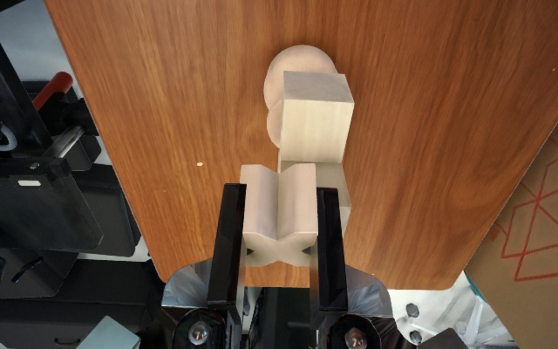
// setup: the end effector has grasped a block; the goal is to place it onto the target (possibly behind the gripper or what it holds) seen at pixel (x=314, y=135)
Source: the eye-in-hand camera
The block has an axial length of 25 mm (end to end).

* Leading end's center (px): (279, 185)
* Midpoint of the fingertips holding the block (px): (279, 200)
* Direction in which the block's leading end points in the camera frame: [0.03, -0.79, 0.61]
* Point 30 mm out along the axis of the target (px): (319, 181)
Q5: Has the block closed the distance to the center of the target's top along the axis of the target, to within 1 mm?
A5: No
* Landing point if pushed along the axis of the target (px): (281, 126)
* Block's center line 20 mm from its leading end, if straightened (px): (278, 229)
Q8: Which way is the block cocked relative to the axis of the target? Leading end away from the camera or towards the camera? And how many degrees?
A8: Towards, 11 degrees
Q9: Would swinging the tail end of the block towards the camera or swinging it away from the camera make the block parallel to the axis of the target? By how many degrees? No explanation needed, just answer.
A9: Towards, 11 degrees
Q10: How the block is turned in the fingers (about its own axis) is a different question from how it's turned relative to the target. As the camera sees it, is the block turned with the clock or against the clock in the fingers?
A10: against
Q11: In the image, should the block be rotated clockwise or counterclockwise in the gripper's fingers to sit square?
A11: clockwise
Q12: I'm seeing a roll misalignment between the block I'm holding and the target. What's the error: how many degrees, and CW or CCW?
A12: 6° CCW
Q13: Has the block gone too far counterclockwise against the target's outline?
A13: Yes
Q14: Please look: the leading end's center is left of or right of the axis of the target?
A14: Left
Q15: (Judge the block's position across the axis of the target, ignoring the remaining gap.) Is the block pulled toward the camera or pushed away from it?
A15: pulled
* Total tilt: 11 degrees
